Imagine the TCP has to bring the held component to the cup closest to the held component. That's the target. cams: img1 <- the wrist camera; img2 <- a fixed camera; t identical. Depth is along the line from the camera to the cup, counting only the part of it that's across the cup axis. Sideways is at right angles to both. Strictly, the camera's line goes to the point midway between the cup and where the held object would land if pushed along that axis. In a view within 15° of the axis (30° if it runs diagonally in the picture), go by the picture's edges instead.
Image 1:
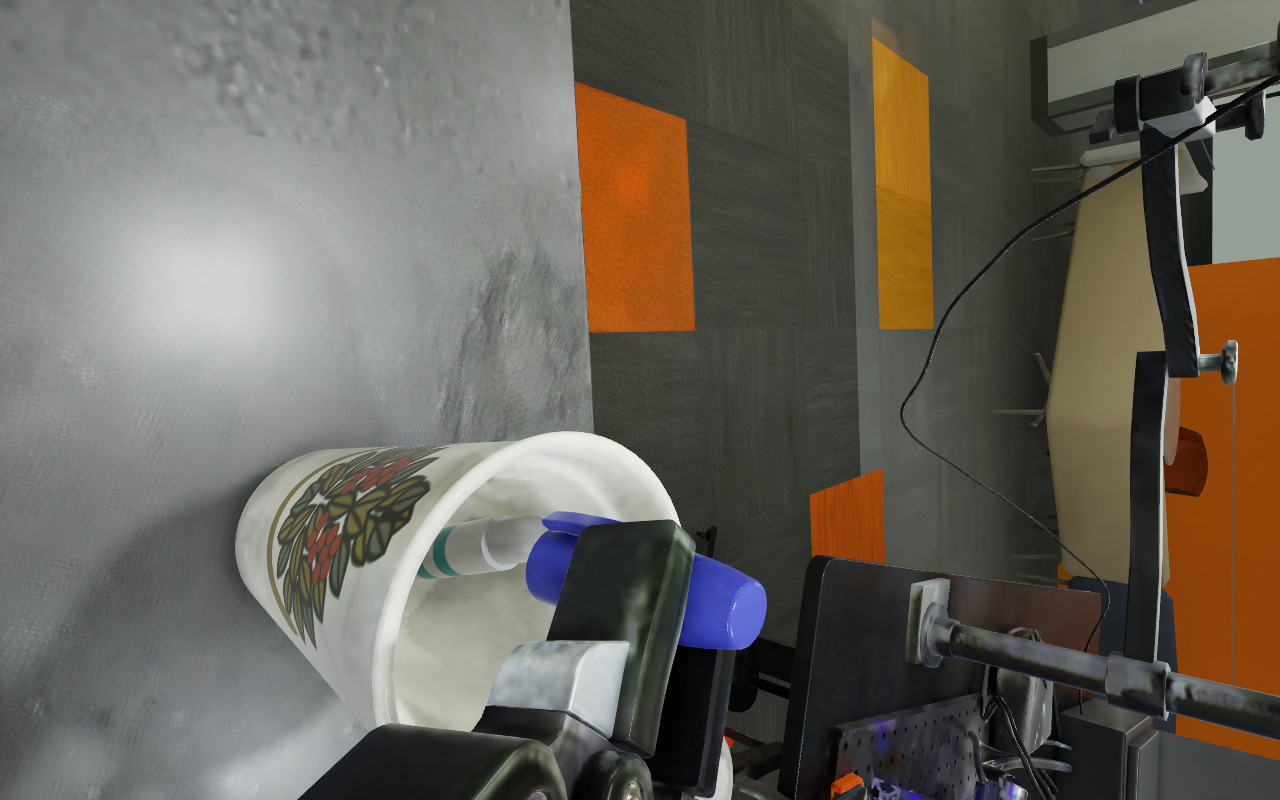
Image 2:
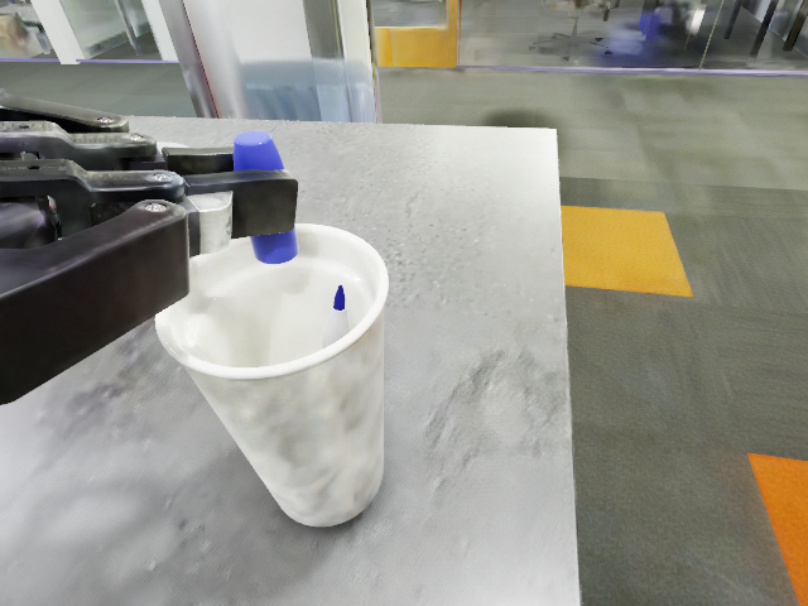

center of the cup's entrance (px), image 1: (567, 624)
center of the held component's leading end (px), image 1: (556, 563)
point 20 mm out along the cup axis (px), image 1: (626, 647)
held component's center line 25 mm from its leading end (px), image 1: (640, 586)
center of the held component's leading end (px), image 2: (276, 252)
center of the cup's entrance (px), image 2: (274, 285)
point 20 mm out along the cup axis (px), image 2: (261, 243)
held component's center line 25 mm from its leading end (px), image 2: (265, 200)
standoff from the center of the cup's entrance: 4 mm
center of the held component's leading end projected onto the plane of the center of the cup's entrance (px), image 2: (278, 259)
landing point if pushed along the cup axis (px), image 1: (546, 560)
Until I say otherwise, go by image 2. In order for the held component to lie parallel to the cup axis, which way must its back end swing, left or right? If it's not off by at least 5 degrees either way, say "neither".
neither
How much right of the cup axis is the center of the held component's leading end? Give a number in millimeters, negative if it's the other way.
5
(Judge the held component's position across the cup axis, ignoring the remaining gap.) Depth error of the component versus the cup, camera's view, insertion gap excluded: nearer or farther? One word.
farther
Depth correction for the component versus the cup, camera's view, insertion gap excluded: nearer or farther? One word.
nearer
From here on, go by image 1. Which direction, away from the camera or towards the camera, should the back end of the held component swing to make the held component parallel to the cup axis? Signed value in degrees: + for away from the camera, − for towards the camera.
-4
